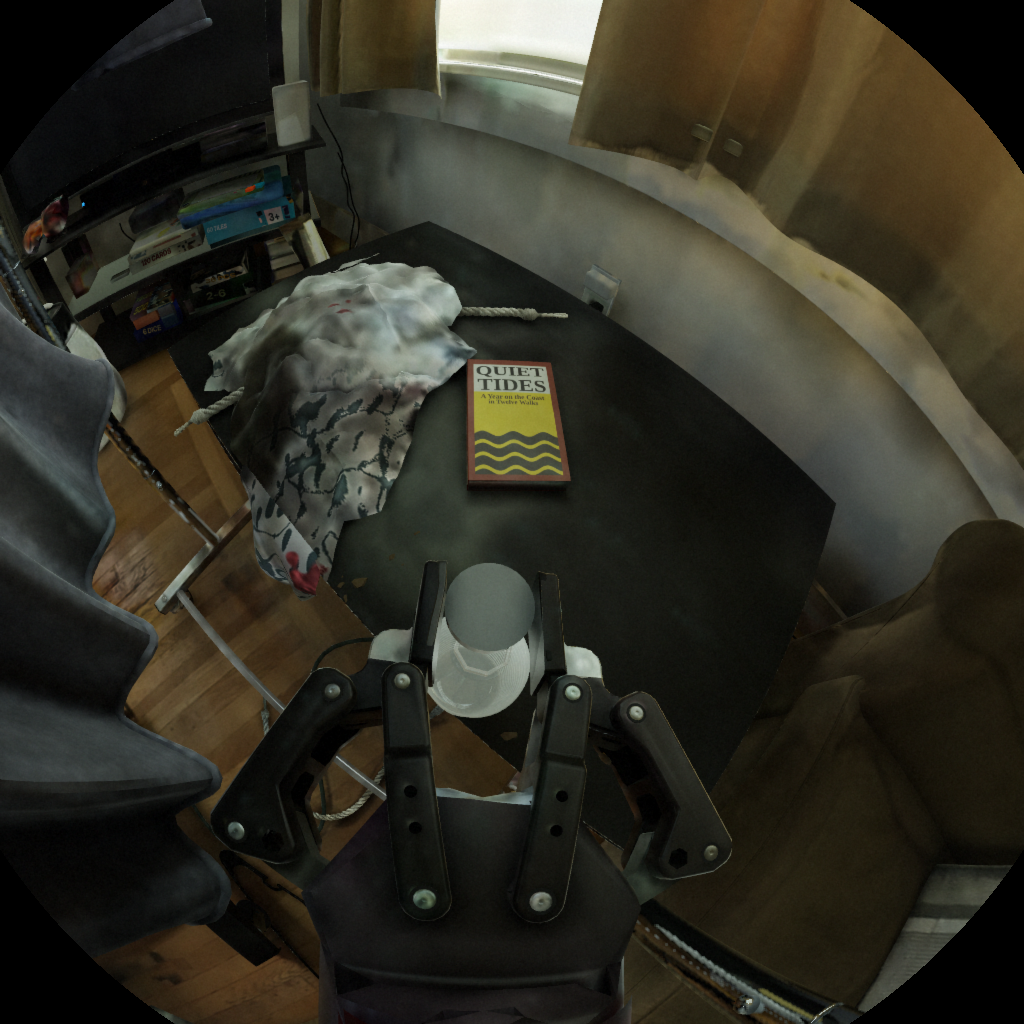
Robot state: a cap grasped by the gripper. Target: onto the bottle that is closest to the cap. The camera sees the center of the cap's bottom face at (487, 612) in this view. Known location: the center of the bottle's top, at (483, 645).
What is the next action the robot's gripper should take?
Tilt the cap's upper end 4° toward the top of the picture, pivoting on its lower end. Move the cap 1.4 mm to the right and 7.0 mm toward the bottom of the picture. Then slide it straight on.
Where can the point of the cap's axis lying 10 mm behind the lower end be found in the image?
(489, 607)
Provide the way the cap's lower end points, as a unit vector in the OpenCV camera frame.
[-0.14, 0.40, 0.91]
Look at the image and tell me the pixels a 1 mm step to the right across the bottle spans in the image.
2.4
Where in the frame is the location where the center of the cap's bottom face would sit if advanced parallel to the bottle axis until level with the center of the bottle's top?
(480, 629)
